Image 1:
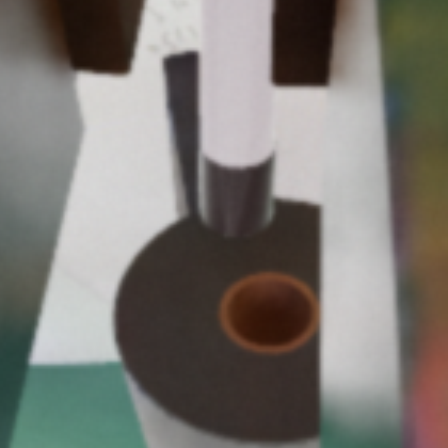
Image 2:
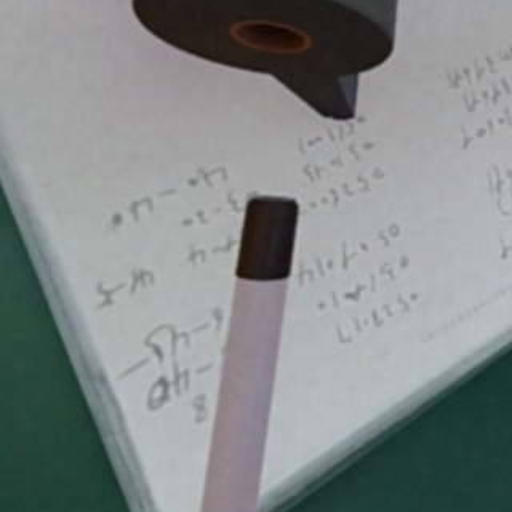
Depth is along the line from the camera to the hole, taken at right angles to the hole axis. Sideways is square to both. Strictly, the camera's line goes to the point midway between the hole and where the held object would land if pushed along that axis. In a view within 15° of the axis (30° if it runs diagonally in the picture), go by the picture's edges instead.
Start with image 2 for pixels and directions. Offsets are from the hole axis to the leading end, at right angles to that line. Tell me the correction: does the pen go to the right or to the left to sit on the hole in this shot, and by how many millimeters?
To the left, 4 millimeters
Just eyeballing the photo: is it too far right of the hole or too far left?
It's too far right.
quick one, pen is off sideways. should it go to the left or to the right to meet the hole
to the left
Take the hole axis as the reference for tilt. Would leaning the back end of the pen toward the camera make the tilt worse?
No
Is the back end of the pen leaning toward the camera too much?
No
